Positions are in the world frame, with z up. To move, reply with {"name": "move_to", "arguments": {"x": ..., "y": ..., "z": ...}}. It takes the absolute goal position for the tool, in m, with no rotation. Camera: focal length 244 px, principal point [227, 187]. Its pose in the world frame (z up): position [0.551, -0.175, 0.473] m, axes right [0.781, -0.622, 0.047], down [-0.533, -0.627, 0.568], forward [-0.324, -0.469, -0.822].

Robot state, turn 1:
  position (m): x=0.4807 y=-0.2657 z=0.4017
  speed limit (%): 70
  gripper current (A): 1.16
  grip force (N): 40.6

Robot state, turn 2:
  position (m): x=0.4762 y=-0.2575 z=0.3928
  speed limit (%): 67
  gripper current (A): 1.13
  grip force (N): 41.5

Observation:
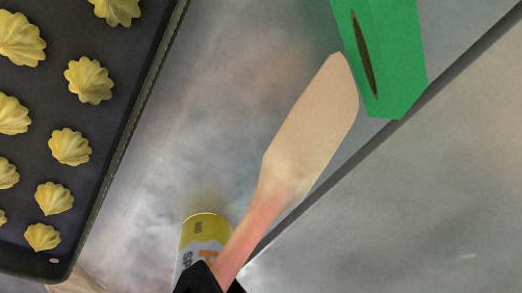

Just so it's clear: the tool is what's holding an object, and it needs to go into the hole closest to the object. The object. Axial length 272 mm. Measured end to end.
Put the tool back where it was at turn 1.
{"name": "move_to", "arguments": {"x": 0.4807, "y": -0.2657, "z": 0.4017}}

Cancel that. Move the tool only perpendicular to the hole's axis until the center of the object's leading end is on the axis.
{"name": "move_to", "arguments": {"x": 0.4802, "y": -0.2509, "z": 0.4002}}
